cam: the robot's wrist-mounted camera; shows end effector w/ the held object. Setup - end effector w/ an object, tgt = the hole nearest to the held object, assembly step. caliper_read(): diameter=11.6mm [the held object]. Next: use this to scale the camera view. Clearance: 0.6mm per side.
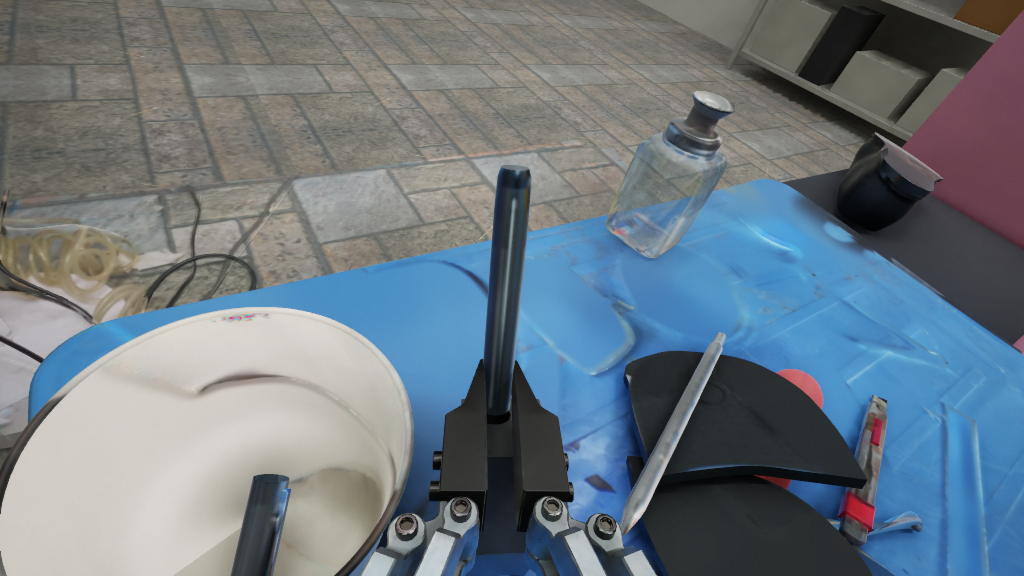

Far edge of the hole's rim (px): [494, 405]
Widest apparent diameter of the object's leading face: 30 px
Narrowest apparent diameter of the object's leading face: 19 px
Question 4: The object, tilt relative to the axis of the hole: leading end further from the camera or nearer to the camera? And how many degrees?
6 degrees further
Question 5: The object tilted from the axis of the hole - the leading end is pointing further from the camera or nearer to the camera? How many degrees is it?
6 degrees further
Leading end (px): [495, 405]
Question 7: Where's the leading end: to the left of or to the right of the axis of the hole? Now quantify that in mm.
0.3 mm right
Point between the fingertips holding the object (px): [497, 359]
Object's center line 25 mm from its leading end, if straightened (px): [499, 346]
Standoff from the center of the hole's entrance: 2.7 mm
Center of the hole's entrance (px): [493, 414]
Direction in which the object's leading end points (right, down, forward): [-0.08, 0.90, 0.42]
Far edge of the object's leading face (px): [495, 395]
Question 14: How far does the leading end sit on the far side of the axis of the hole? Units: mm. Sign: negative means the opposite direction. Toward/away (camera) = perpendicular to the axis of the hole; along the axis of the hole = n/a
2.1
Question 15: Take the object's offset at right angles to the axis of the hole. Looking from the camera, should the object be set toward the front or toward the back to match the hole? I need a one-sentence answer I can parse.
It should be set toward the front.
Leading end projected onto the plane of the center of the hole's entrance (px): [494, 411]
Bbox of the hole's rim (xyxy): [476, 405, 510, 424]
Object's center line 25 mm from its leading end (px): [499, 350]
